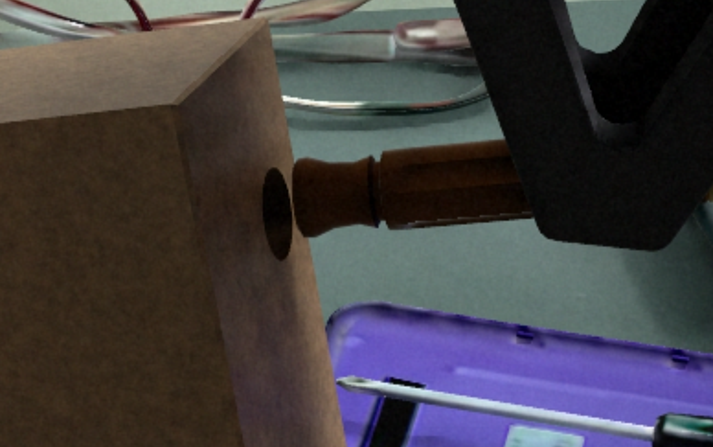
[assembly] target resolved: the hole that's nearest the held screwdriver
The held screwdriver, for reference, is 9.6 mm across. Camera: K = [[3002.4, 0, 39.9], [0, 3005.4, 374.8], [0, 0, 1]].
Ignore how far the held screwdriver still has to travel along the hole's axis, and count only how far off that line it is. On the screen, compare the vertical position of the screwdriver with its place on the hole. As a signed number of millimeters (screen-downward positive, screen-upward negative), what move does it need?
+2 mm
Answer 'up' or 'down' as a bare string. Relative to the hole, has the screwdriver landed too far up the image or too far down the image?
up
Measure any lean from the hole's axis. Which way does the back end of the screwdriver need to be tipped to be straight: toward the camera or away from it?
The back end needs to be tipped toward the camera.
